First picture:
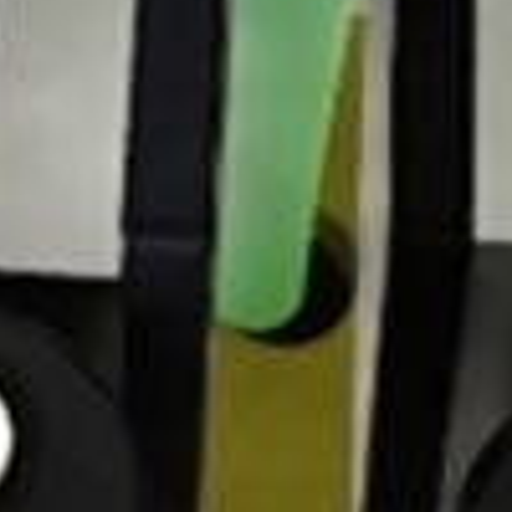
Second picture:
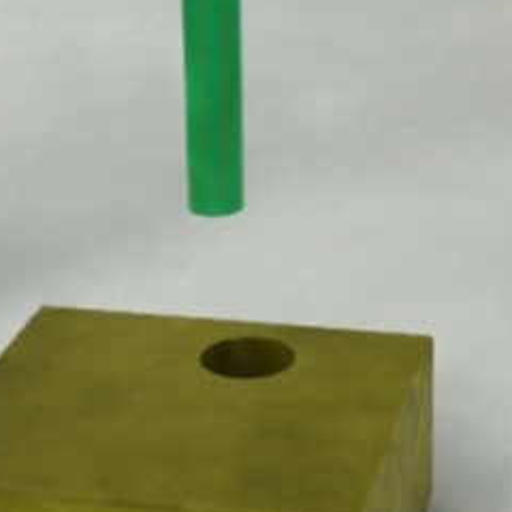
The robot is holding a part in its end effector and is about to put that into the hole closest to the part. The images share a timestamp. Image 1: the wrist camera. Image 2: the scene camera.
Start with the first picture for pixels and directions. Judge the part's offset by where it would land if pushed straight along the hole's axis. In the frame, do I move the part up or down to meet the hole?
up
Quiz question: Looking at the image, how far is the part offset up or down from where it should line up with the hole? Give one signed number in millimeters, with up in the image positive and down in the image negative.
-3.9 mm
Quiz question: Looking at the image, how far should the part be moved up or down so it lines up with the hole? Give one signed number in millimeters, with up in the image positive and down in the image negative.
+3.9 mm
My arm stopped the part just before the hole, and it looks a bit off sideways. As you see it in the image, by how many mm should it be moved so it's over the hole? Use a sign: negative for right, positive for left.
-2.8 mm
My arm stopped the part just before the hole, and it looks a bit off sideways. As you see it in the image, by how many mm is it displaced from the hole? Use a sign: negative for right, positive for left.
+2.8 mm
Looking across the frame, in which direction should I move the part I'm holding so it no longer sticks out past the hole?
To the right.
